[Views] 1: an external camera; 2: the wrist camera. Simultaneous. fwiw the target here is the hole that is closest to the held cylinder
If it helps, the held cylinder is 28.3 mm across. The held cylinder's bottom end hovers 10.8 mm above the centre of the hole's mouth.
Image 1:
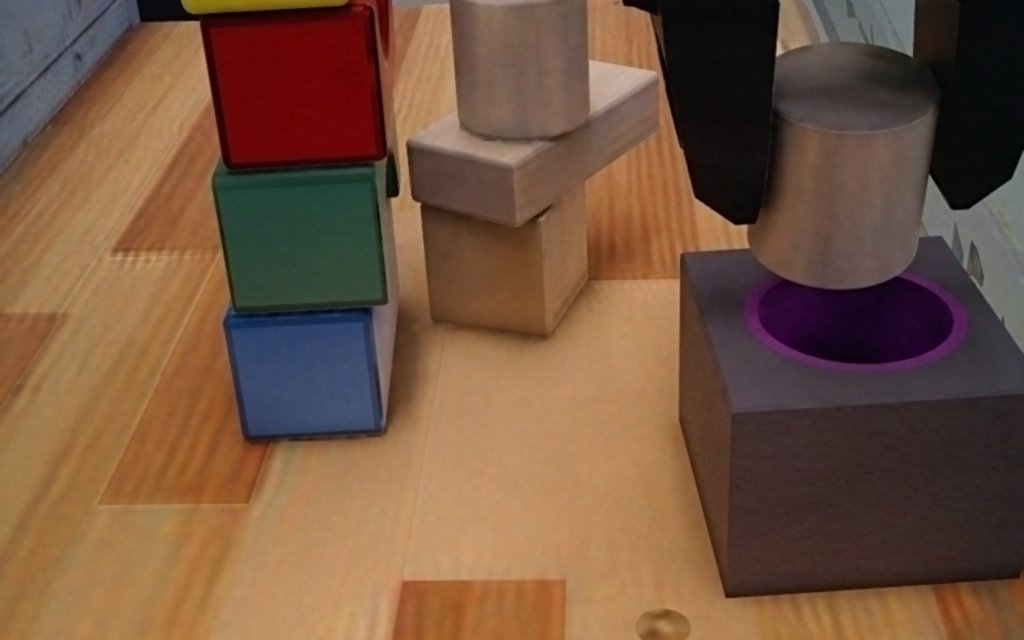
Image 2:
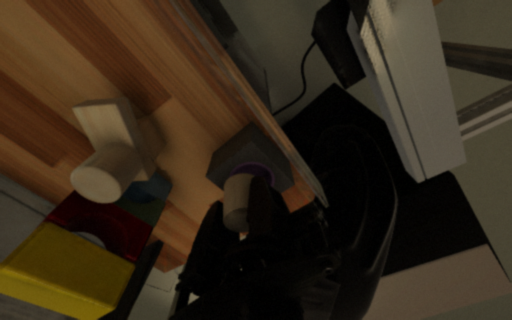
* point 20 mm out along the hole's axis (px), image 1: [862, 207]
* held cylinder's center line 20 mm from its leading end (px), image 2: [244, 207]
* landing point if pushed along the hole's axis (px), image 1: [827, 295]
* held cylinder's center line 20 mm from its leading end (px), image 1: [842, 139]
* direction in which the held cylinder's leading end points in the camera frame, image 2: [-0.10, -0.64, 0.76]
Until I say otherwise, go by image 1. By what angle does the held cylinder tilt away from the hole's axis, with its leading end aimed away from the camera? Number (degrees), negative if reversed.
9
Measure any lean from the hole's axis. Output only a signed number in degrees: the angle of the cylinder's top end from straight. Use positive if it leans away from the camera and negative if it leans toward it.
-9
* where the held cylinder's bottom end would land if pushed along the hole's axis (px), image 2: [243, 177]
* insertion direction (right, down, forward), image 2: [0.00, -0.55, 0.84]
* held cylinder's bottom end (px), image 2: [242, 186]
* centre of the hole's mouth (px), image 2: [251, 180]
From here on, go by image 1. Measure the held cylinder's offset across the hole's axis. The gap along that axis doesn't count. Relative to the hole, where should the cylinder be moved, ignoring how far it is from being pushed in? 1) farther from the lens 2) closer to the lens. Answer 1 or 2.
2
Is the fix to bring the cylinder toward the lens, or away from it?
Toward the lens, 5.7 mm.
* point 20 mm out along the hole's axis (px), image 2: [251, 198]
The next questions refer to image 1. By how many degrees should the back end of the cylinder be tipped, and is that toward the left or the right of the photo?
2°, toward the left.
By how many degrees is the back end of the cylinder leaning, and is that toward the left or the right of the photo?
2°, toward the right.
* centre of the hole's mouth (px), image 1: [854, 313]
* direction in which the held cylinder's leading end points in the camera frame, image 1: [0.05, 0.78, 0.63]
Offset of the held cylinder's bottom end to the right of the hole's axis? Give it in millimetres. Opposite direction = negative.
-4.7
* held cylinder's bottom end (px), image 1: [831, 240]
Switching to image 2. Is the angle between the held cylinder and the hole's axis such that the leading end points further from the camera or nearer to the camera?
nearer
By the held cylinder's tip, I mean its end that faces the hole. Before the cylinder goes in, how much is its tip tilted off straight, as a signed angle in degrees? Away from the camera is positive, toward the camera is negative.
-7°
